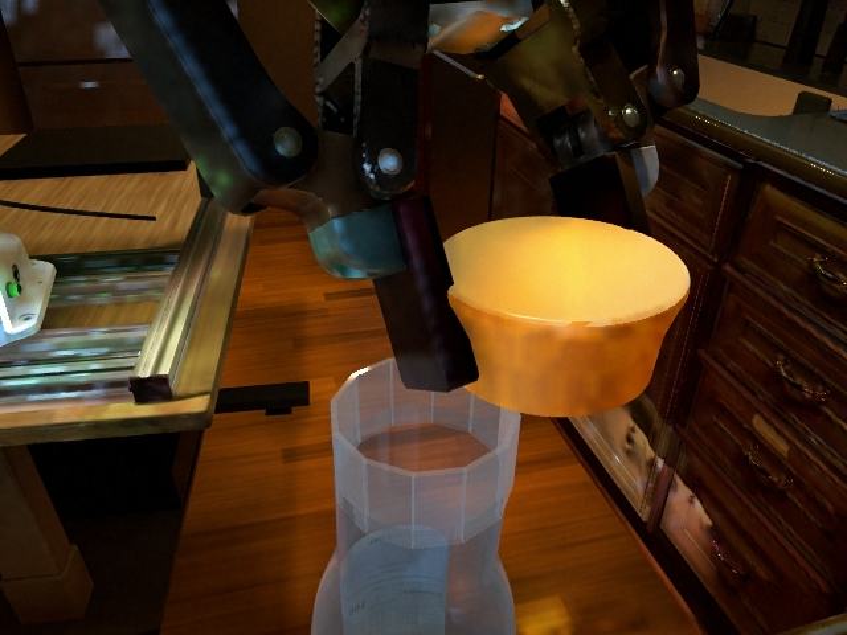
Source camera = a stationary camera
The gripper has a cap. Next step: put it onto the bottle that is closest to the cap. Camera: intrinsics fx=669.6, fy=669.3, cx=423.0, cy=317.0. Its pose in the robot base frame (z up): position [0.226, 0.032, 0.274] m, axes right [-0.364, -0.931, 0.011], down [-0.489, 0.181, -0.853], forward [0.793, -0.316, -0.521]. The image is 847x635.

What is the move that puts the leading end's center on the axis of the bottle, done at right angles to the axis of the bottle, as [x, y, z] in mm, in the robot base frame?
[0.0, 29.5, 0.0]

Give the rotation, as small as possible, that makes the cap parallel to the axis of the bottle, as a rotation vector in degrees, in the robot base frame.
[1, -3, 0]

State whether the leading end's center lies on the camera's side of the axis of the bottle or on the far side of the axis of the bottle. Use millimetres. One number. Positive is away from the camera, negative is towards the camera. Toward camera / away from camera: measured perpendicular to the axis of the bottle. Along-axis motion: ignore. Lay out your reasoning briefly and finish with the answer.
Leading end at (546, 356), bottle at (424, 407)
Gap along the axis ≈ 6.3 mm
Pushed straight on, it lands at (543, 378)
Its miss has a component of 38.8 px away from the camera
Scale that way ≈ 2.76 px/mm
Offset = 38.8 / 2.76 = 14.1 mm
So: +14.1

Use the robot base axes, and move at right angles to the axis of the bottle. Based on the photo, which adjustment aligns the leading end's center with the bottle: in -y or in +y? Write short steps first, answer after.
Move right ≈ -25.9 mm, along [-0.48, -0.88, 0.00]
Move away from the camera ≈ -14.1 mm, along [0.88, -0.48, 0.00]
y: -25.9 × -0.88 + -14.1 × -0.48 = 29.6 mm
So: +y

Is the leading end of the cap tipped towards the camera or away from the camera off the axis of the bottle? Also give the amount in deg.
2° towards

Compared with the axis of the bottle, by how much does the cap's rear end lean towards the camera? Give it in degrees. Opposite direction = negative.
-2

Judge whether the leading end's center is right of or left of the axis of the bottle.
right

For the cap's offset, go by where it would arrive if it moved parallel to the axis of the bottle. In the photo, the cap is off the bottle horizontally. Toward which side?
The right side

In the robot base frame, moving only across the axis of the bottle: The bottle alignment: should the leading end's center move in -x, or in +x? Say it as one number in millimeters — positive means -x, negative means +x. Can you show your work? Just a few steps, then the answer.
Move right ≈ -25.9 mm, along [-0.48, -0.88, 0.00]
Move away from the camera ≈ -14.1 mm, along [0.88, -0.48, 0.00]
x: -25.9 × -0.48 + -14.1 × 0.88 = 0.0 mm
So: 0.0

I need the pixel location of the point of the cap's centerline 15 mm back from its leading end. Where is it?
(551, 296)

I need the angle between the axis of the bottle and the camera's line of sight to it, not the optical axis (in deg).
51

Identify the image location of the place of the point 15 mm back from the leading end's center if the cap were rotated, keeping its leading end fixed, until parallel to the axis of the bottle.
(554, 298)
